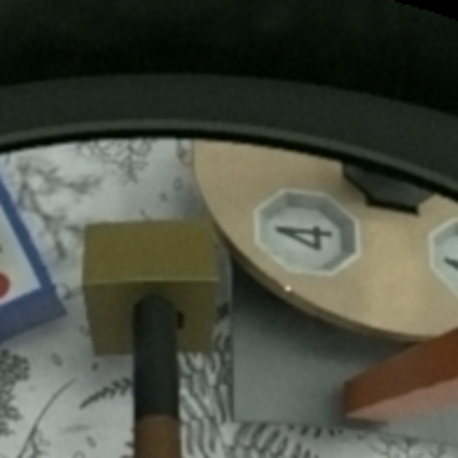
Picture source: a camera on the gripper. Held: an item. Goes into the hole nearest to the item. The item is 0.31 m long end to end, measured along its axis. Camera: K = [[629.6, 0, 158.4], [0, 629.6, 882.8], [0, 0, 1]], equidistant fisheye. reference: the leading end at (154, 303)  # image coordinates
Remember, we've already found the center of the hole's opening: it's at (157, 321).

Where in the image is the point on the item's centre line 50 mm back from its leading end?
(157, 428)

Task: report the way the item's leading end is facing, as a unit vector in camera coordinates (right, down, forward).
[-0.02, -1.00, -0.10]

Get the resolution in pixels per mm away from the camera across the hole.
2.1

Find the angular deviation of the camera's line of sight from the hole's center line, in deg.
45°

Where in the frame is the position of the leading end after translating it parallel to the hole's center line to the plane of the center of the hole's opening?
(154, 298)

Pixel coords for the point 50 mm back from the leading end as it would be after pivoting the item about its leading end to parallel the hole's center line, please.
(158, 429)

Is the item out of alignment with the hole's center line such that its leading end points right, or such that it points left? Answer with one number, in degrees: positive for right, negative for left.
0

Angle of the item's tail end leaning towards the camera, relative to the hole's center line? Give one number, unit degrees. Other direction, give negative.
0

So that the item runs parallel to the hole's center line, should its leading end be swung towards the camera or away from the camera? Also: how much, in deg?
0°

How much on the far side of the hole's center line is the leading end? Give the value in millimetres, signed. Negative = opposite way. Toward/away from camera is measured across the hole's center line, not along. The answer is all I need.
-10.4

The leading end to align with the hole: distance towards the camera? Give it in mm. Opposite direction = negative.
-10.4

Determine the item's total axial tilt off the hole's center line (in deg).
1°
